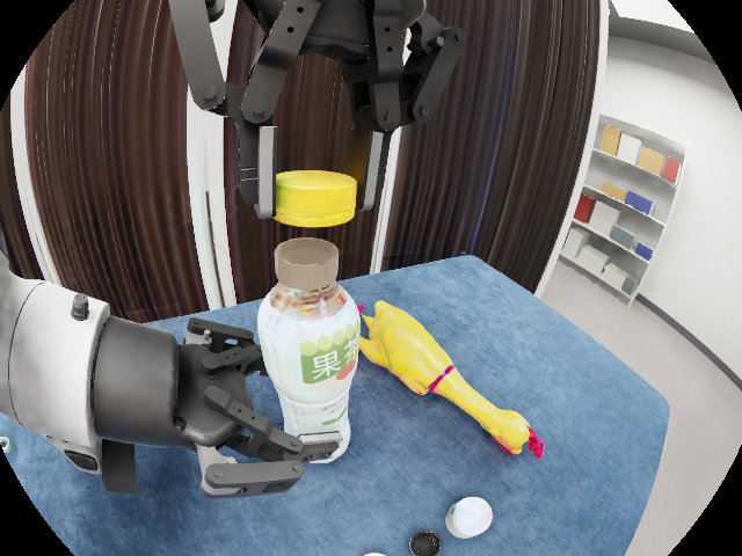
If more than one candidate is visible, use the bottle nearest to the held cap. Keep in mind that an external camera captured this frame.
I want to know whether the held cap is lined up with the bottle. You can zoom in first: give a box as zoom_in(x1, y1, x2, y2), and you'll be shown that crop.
zoom_in(250, 160, 400, 310)
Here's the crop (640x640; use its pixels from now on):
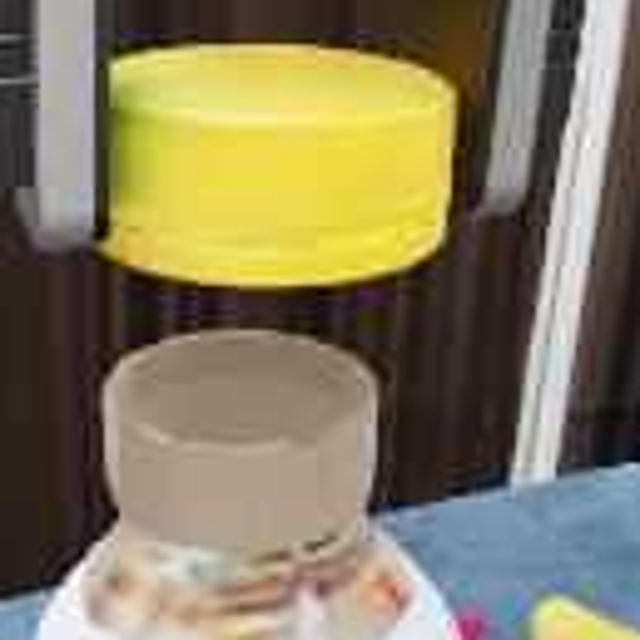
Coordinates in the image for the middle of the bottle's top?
(241,384)
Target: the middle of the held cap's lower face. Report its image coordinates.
(264,223)
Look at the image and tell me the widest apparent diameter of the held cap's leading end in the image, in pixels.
359 px
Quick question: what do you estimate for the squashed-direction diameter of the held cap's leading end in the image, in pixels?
115 px
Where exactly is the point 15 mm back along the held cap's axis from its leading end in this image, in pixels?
(270,90)
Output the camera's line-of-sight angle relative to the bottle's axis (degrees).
64 deg
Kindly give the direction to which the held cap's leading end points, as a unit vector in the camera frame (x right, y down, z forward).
[-0.11, 0.85, 0.51]
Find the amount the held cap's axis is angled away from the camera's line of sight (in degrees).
71 deg
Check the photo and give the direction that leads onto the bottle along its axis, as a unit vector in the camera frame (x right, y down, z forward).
[-0.12, 0.85, 0.51]
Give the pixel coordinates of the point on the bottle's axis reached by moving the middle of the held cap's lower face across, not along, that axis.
(245,206)
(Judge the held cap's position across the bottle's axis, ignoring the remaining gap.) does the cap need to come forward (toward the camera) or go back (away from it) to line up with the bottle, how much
back, 6 mm
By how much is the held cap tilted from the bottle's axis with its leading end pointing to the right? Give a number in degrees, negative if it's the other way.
0
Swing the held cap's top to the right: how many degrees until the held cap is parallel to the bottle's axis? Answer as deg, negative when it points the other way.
0
